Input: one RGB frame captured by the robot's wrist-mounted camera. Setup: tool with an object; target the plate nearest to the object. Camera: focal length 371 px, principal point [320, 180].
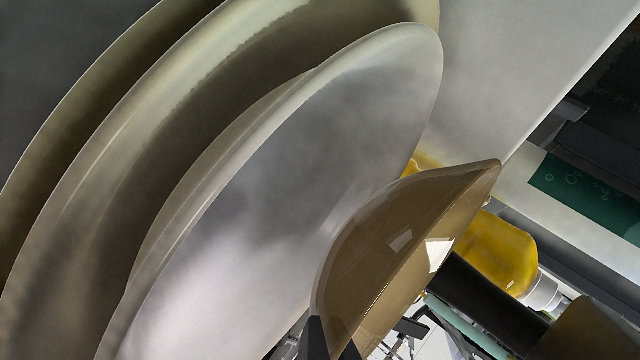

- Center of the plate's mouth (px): [314, 246]
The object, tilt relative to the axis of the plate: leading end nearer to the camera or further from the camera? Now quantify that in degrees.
7° further
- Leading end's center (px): [357, 234]
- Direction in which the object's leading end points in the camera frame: [-0.72, -0.54, 0.43]
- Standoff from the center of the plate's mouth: 9 mm
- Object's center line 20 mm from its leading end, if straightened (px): [393, 262]
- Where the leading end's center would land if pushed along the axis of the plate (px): [341, 223]
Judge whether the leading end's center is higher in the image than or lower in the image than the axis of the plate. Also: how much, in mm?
15 mm higher
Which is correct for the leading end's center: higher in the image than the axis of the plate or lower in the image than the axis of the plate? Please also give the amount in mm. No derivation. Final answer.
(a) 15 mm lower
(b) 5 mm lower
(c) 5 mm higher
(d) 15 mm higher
d
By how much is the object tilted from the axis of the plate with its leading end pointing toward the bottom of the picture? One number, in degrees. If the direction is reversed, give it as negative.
-2
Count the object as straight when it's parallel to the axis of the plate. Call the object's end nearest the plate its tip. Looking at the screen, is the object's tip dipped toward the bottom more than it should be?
No
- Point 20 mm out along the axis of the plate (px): [352, 276]
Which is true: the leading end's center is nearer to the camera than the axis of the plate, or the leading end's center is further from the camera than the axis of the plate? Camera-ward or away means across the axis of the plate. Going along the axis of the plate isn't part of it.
Further
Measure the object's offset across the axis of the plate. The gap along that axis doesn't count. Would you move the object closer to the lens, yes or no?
Yes
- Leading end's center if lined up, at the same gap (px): [331, 259]
